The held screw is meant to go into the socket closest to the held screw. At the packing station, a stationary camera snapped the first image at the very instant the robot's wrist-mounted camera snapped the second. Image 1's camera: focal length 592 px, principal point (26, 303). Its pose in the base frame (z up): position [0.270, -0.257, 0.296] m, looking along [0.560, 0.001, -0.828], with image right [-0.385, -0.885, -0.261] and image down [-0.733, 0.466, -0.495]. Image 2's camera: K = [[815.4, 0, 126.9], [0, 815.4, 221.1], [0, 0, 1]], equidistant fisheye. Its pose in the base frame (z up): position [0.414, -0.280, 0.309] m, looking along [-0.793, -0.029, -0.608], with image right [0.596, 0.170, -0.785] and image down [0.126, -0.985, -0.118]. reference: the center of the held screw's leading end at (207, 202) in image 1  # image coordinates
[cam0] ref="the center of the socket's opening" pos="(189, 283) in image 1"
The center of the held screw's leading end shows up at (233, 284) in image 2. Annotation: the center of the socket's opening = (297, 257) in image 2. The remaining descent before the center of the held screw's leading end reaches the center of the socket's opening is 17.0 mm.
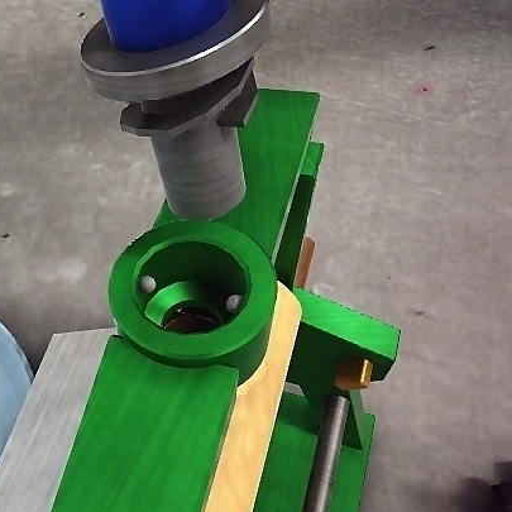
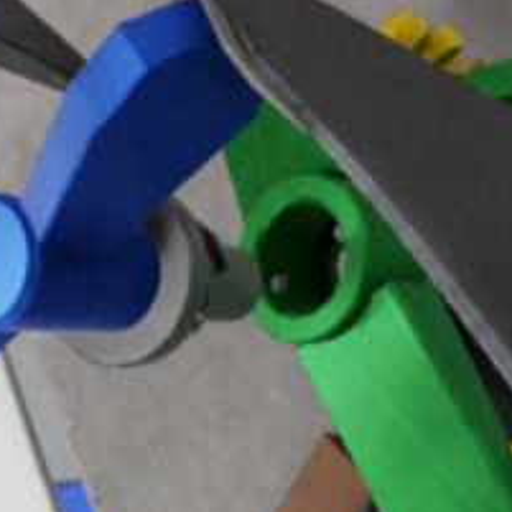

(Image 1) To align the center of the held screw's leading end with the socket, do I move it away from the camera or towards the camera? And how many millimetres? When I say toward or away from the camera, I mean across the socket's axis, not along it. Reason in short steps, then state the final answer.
Image 1: leading end at (207, 202), socket at (189, 283)
Image 2: leading end at (233, 284), socket at (297, 257)
Let g be the gap along the axis, d the offset away from image 1's camera, and s the offset to the right in image 1
s ≈ 3.5 mm
In image 1 it looks 12.9 mm out along the axis: 0.52 g + 0.85 d - 0.02 s = 12.9
In image 2 it looks 9.4 mm out along the axis: 0.65 g - 0.64 d + 0.42 s = 9.4
Solving: g = 17.0 mm, d = 4.9 mm
Final answer: towards, 4.9 mm
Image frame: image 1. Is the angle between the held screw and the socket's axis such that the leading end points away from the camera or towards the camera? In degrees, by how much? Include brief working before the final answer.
If it were straight, the held screw would be seen about 39° from end-on
It's seen about 51° from end-on
Its rear end leans 51 - 39 = 12° away from the camera, so its leading end points towards the camera
Final answer: towards, 12°
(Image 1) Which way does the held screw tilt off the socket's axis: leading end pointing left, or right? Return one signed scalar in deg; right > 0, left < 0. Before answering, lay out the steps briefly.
Leading end at (207, 202)
30 mm back along its center line: (168, 22)
If it were straight, that would be at (205, 42)
The difference has a component of 36.5 px left
At about 8.48 px/mm, that's 36.5 / 8.48 = 4.3 mm
Its rear end leans asin(4.3 / 30) = 8° that way, so its leading end points right
Final answer: 8
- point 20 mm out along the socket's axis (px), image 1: (185, 215)
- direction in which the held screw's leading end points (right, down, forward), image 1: [0.37, 0.65, 0.67]
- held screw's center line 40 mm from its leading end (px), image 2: (61, 268)
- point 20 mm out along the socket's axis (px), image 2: (215, 246)
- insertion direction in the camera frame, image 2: [0.78, 0.12, 0.61]
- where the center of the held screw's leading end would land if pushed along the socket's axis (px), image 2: (302, 290)
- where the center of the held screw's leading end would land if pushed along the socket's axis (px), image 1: (208, 260)
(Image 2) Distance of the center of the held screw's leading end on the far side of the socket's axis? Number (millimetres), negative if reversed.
-2.0
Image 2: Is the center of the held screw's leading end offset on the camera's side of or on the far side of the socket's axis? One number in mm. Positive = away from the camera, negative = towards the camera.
-2.0
